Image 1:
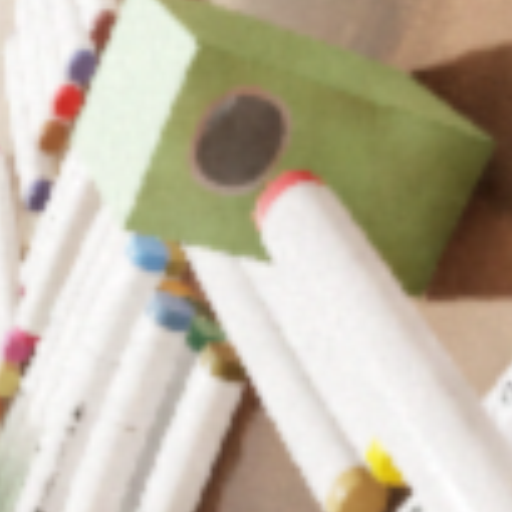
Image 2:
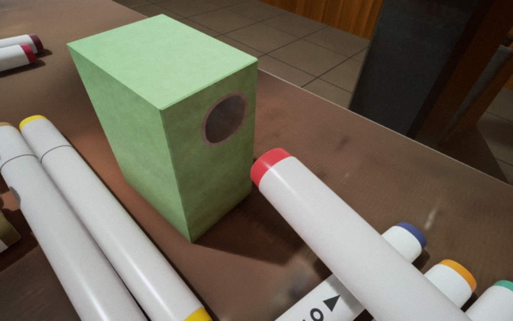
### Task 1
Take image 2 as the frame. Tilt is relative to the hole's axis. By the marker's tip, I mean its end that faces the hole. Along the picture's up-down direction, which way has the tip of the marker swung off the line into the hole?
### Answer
Upward

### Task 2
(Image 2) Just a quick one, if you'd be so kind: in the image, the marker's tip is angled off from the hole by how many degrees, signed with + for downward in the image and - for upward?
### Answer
-11°

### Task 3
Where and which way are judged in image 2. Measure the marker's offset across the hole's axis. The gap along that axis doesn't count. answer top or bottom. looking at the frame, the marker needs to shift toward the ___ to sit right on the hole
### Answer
top

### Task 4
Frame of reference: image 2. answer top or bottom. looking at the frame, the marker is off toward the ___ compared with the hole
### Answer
bottom

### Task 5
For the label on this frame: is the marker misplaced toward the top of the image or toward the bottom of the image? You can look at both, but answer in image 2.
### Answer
Bottom

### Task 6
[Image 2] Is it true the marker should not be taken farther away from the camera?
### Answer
Yes

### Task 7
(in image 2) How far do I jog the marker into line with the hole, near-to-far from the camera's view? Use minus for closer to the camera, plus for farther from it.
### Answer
-1.3 mm

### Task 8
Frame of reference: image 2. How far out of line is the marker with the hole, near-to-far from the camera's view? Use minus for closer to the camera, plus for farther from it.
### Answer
+1.3 mm
